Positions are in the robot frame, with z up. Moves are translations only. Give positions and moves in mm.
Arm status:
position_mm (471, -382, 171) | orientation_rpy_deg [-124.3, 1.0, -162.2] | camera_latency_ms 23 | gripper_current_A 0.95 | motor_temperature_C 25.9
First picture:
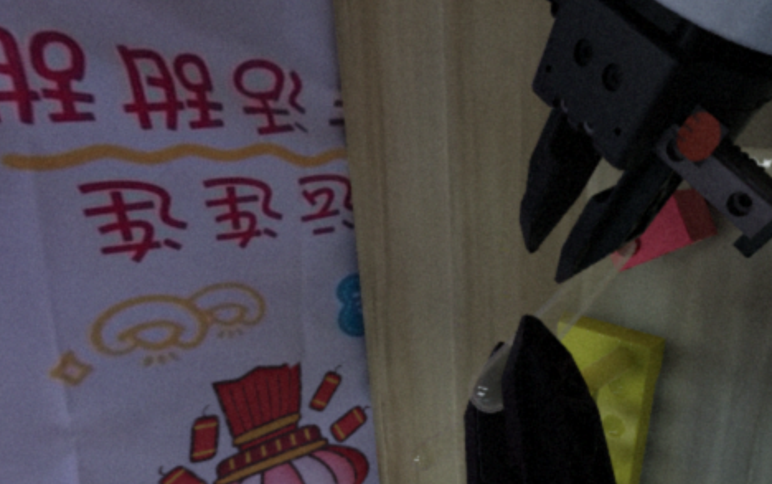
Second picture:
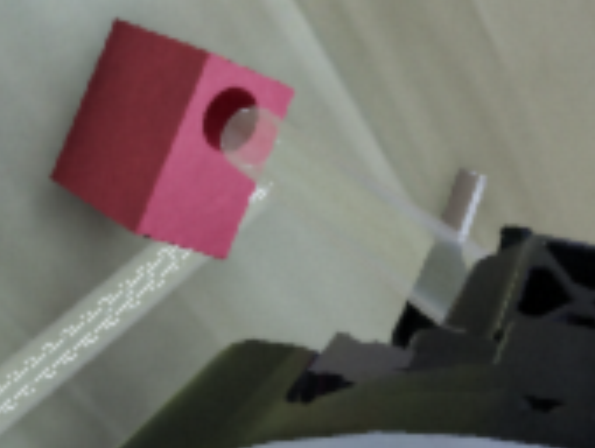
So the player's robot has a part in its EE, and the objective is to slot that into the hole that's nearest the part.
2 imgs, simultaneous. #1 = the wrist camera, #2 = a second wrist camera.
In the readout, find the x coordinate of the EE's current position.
471 mm
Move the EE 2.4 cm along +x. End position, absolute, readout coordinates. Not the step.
(495, -382, 171)
